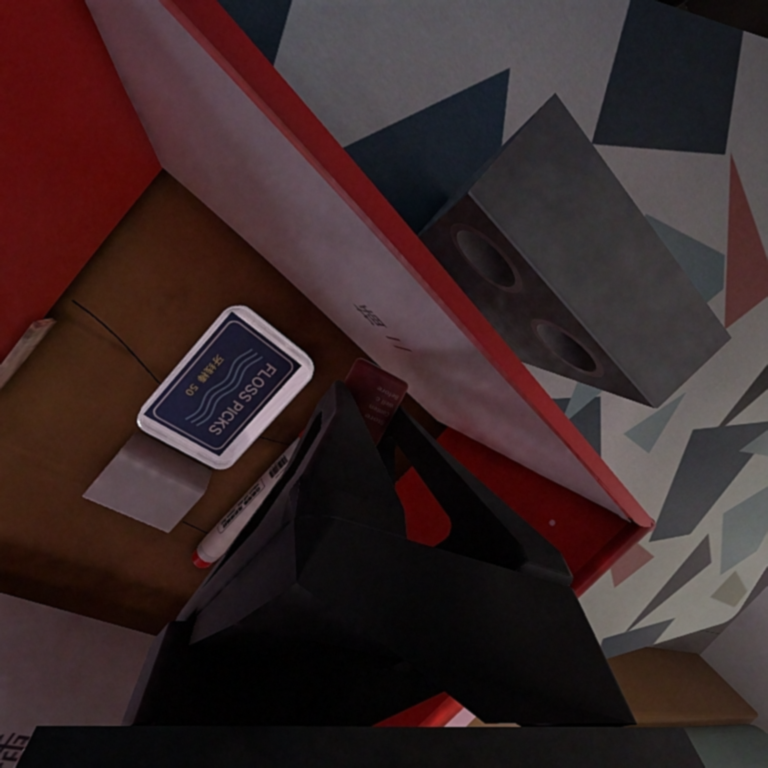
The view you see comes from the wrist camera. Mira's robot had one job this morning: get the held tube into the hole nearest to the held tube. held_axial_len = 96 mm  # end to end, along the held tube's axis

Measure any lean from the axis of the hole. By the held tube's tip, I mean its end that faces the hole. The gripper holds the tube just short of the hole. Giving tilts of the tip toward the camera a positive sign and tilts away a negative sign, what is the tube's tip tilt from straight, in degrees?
-4°

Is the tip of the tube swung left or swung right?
It's swung left.

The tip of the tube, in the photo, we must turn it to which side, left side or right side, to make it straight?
right
